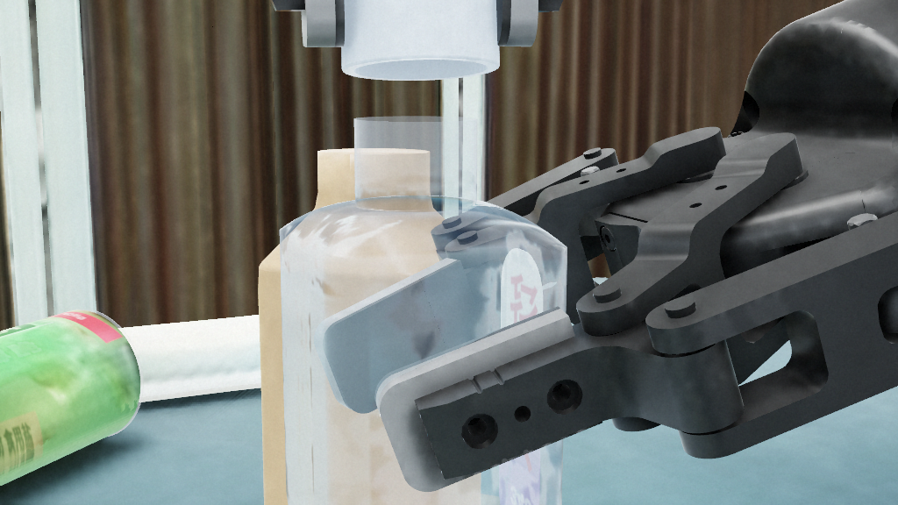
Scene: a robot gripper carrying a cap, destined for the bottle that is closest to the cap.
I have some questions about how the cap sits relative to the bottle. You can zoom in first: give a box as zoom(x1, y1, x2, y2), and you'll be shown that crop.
zoom(220, 0, 550, 330)
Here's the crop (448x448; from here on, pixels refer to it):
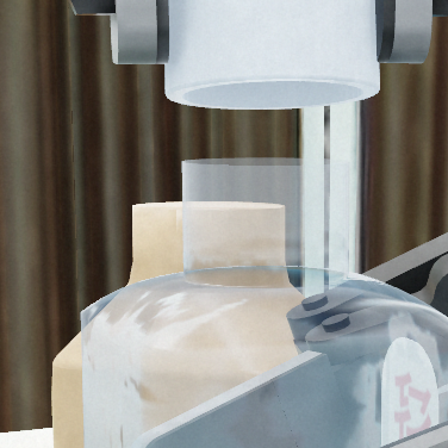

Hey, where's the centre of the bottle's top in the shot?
[265, 275]

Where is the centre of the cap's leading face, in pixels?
[273, 95]

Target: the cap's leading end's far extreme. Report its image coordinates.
[273, 109]

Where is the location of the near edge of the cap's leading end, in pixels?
[272, 78]

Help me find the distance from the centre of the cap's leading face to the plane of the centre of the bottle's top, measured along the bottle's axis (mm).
26

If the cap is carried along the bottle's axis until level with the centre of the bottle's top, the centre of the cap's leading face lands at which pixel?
[273, 282]

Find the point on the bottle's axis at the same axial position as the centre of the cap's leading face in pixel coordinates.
[264, 95]

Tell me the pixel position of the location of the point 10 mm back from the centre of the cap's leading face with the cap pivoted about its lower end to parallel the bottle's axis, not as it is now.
[272, 20]

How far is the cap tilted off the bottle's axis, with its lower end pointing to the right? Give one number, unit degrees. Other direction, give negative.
+1.5

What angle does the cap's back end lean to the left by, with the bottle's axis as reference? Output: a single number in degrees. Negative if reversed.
+1.5

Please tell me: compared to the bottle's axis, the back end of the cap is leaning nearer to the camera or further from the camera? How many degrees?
8.0° further

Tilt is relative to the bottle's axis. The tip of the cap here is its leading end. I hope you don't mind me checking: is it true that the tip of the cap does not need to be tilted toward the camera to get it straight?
Yes

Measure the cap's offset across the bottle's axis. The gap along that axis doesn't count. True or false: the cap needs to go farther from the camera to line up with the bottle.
True

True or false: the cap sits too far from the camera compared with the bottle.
False
